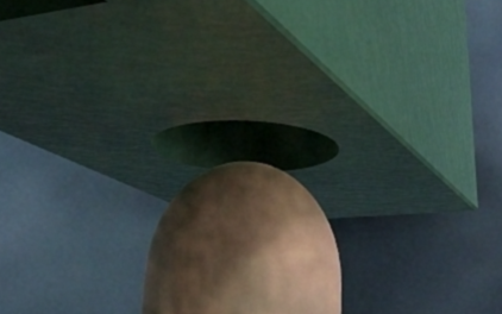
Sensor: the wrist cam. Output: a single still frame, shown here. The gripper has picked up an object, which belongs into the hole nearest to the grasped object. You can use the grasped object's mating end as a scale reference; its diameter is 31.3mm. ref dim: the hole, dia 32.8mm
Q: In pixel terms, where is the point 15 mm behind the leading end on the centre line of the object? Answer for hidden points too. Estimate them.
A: (243, 253)
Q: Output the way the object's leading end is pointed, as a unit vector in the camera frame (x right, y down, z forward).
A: [0.06, -0.87, 0.49]
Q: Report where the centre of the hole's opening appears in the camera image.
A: (244, 148)
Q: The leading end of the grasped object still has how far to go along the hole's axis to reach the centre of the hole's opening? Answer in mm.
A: 4 mm
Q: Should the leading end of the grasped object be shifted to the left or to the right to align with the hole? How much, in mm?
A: Left, 1 mm
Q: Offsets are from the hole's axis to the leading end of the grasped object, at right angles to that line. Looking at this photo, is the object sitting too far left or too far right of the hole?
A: It's sitting too far right.
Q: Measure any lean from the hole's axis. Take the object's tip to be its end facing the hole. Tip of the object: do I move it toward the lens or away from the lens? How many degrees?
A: Toward the lens, 7°
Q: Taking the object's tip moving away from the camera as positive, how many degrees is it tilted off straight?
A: 7°
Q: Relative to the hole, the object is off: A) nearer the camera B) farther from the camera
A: A
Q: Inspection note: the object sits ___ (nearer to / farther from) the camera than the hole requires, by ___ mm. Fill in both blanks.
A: Nearer to, 3 mm
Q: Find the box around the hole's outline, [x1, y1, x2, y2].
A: [151, 120, 339, 171]
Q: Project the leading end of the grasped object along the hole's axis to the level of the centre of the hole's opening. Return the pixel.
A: (249, 143)
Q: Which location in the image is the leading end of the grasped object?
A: (248, 166)
